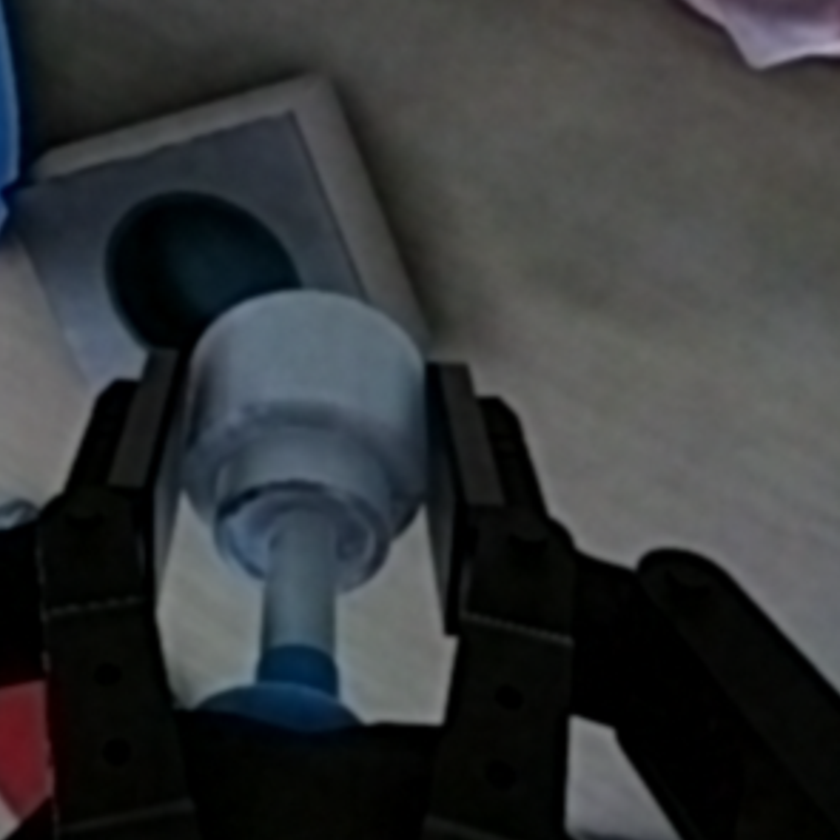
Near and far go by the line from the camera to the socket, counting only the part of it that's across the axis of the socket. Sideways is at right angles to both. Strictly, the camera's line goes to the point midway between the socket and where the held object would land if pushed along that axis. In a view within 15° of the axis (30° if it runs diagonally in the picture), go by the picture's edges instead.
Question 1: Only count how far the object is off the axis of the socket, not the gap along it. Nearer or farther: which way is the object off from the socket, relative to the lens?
Nearer
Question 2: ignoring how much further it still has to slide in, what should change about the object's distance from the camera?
make it farther
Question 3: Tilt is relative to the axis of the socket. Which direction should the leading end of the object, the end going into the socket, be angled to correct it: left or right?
right
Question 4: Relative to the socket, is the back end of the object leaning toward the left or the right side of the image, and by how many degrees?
Toward the right side, 18 degrees
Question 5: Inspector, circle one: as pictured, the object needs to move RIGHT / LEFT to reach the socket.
Left
